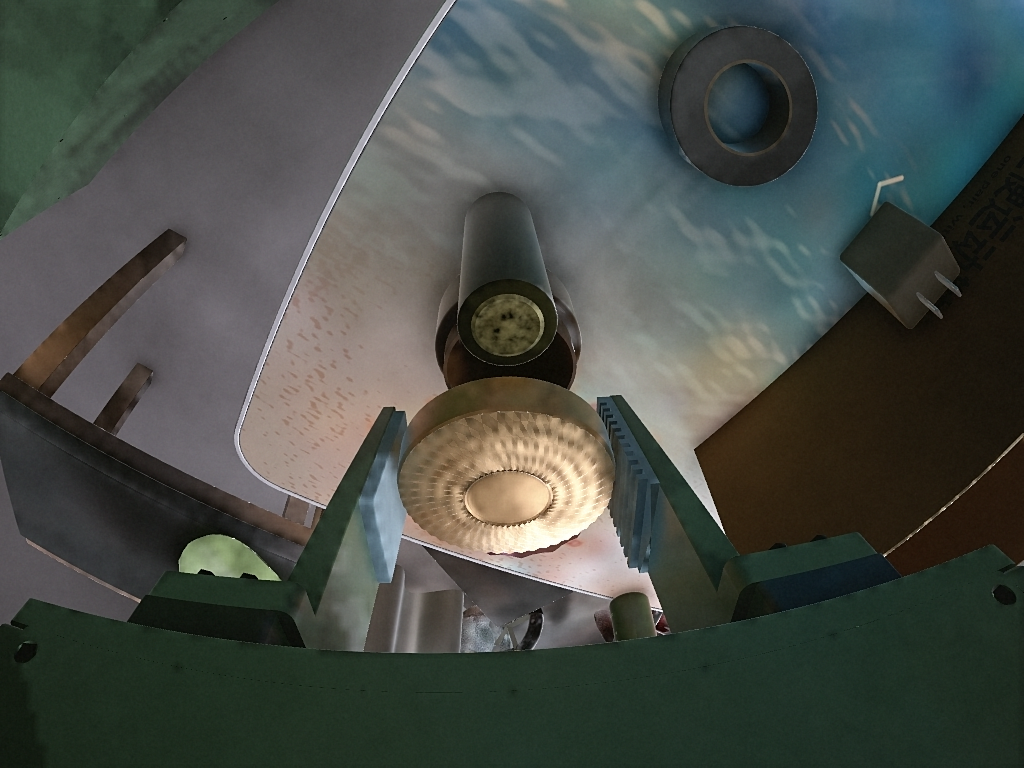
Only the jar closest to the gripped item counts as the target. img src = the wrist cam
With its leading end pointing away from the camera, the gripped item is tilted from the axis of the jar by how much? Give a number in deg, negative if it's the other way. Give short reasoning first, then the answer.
Leading end at [505, 459]
10 mm back along its center line: [507, 488]
If it were straight, that would be at [507, 488]
The difference has a component of 0.0 px further from the camera
At about 2.6 px/mm, that's 0.0 / 2.6 = 0.0 mm
Its back end leans asin(0.0 / 10) = 0° that way
So: 0
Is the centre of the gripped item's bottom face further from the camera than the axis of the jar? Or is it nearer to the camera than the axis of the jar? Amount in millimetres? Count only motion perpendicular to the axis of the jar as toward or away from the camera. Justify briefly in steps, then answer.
Leading end at [505, 459], jar at [510, 371]
Gap along the axis ≈ 49.5 mm
Pushed straight on, it lands at [499, 352]
Its miss has a component of 19.6 px nearer to the camera
Scale that way ≈ 2.38 px/mm
Offset = 19.6 / 2.38 = 8.2 mm
So: 8.2 mm nearer
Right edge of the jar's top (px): [577, 366]
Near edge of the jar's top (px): [506, 312]
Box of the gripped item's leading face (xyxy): [401, 375, 608, 521]
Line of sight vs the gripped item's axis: 46 degrees
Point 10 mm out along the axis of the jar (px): [511, 389]
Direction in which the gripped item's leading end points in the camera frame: [-0.05, -0.61, 0.79]
